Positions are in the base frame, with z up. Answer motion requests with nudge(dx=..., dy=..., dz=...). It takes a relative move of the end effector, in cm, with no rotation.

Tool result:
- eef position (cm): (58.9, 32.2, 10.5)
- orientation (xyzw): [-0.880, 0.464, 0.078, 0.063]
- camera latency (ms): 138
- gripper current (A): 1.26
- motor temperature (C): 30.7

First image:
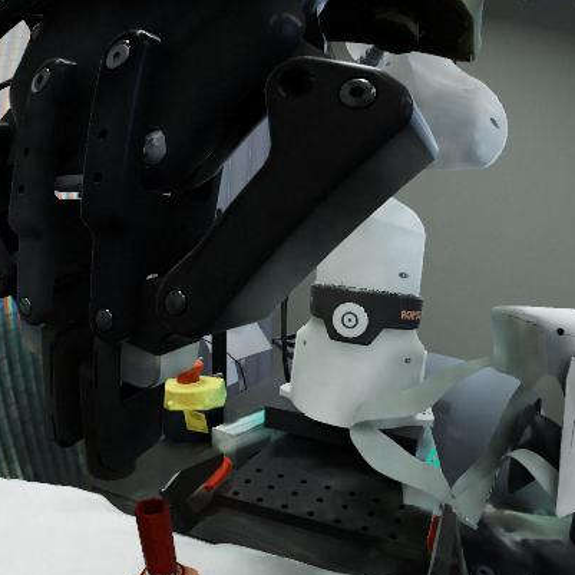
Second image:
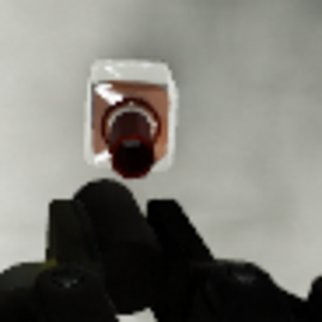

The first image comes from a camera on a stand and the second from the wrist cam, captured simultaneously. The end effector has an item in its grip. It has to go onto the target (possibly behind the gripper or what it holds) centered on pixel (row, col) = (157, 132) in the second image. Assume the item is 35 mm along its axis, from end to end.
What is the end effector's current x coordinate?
58.9
